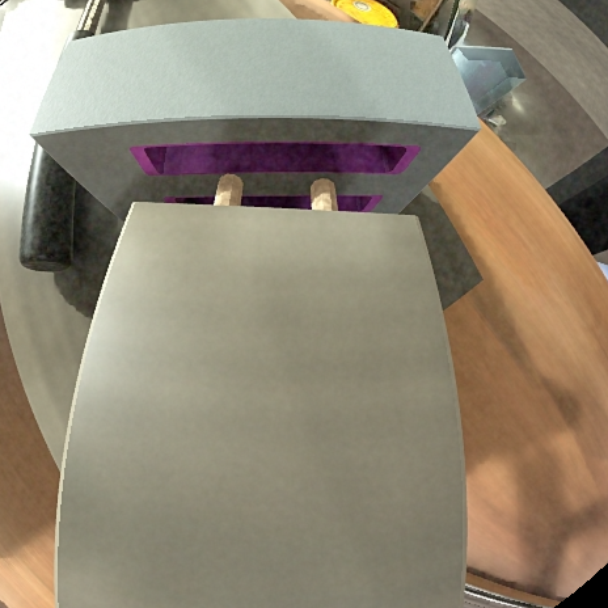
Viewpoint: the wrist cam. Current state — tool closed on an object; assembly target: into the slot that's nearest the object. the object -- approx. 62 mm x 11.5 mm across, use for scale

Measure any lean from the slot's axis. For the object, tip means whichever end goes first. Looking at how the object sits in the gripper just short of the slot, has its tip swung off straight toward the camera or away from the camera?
Its tip has swung 20° away from the camera.

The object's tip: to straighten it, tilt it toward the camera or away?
Toward, by 20°.

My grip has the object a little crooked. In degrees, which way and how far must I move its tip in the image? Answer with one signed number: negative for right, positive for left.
3°
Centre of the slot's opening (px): [277, 158]
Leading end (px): [277, 183]
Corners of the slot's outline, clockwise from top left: [142, 147], [409, 147], [390, 172], [158, 174]
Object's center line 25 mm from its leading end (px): [273, 274]
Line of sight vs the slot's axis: 60°
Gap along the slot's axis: 7 mm
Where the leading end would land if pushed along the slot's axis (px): [276, 158]
